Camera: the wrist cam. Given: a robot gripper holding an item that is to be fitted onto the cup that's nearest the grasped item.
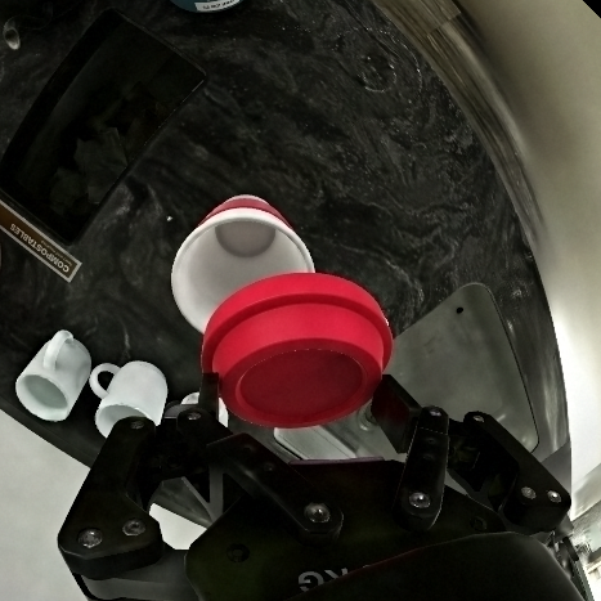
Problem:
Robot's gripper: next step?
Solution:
Swing the item's rear end 17° nearer to the camera, pivoting on its leading end. Move the item 26.3 mm to the left and 14.9 mm nearer to the camera. Then slide it straight on.
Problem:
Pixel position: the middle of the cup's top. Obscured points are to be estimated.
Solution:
(243, 285)
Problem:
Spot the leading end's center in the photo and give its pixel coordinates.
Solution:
(295, 344)
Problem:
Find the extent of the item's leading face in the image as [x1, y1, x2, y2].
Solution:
[203, 271, 383, 393]
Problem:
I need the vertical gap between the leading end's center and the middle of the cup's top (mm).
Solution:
47.5 mm
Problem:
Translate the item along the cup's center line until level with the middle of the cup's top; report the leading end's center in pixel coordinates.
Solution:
(287, 303)
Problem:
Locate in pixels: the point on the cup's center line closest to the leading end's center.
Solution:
(241, 323)
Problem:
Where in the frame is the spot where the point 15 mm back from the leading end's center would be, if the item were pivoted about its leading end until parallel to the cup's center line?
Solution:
(299, 360)
